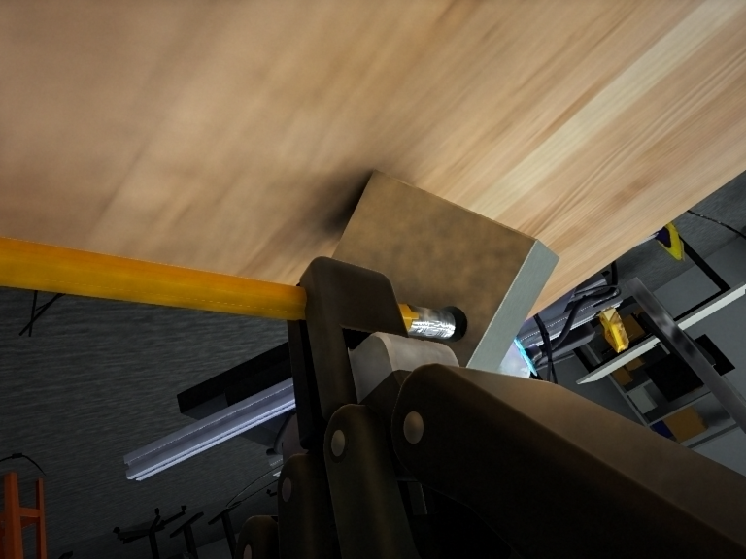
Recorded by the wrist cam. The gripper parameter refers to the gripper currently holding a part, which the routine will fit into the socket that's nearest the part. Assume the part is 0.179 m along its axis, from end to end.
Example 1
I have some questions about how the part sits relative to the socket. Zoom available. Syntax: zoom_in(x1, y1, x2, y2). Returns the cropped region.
zoom_in(390, 250, 510, 370)
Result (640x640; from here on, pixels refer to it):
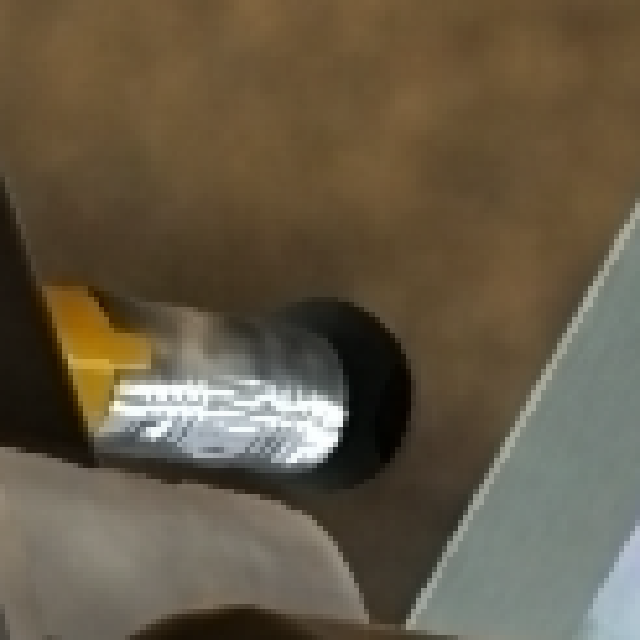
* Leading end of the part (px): (296, 402)
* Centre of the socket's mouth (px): (318, 395)
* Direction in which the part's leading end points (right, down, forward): [0.80, 0.16, 0.58]
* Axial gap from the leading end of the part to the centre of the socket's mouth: 3.5 mm
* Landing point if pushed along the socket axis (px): (325, 407)
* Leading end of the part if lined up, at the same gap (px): (289, 389)
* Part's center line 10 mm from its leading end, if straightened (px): (206, 385)
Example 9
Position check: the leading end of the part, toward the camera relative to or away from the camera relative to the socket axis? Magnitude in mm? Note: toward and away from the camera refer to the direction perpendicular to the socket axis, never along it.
Toward, 0.5 mm
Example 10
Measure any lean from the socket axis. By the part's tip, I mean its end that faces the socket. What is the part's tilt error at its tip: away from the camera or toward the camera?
The tip is off by 19° toward the camera.
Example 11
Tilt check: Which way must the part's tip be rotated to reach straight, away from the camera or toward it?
The tip must be rotated 19° away from the camera.
